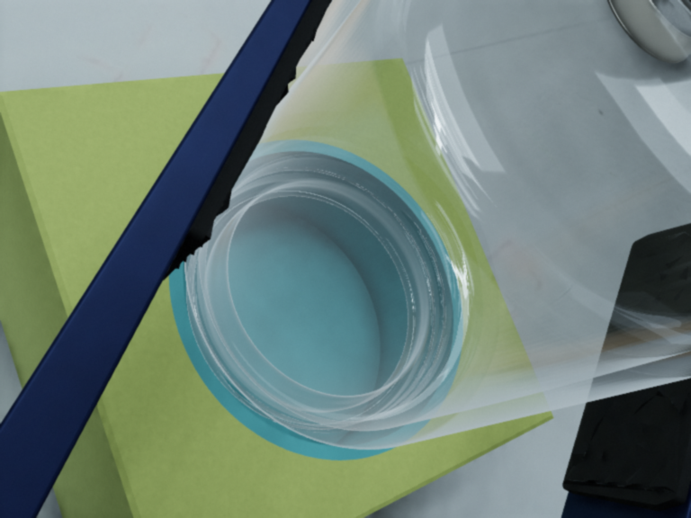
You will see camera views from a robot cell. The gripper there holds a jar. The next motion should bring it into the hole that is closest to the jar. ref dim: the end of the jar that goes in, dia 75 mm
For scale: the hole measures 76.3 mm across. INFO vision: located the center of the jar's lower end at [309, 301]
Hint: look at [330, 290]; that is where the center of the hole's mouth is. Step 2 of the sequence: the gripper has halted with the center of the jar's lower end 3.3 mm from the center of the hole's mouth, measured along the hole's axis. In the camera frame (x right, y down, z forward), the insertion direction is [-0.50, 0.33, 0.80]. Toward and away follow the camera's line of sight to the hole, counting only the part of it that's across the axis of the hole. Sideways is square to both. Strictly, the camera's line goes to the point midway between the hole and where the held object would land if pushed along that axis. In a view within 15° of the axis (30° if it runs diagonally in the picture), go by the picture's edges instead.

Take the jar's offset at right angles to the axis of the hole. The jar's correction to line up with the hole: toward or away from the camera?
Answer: Away
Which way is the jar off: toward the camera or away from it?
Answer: Toward the camera, 9.4 mm.
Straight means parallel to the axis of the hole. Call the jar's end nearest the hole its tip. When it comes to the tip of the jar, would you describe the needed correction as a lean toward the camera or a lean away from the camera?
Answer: Toward
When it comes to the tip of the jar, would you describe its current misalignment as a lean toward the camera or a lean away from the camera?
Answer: Away
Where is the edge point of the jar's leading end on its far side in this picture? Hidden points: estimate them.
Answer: [395, 249]
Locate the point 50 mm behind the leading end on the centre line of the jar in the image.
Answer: [422, 227]
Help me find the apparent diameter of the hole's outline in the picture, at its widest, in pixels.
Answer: 307 px
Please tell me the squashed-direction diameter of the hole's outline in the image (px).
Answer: 254 px
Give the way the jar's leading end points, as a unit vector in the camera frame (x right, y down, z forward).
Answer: [-0.46, 0.32, 0.83]
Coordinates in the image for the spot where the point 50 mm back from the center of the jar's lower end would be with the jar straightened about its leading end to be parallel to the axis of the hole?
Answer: [432, 226]
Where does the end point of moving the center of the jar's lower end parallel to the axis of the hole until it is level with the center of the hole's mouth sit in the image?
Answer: [302, 305]
